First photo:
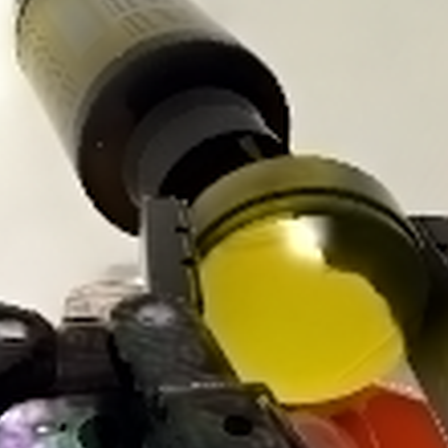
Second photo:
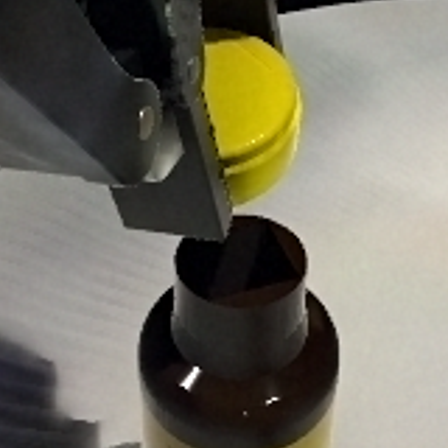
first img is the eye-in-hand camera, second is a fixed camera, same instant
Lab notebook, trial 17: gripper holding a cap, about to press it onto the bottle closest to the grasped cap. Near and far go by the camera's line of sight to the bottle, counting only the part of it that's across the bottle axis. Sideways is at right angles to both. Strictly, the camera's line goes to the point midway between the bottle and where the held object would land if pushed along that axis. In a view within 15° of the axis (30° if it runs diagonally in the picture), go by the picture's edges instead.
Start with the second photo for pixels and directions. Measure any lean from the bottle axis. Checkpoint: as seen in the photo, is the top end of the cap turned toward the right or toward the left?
left
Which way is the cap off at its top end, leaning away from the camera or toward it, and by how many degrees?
Toward the camera, 15.3°
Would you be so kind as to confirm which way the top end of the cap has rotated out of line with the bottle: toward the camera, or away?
Toward
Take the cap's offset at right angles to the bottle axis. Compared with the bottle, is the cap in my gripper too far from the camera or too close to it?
It's too close to the camera.
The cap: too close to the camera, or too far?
Too close
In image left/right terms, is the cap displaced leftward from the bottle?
Yes
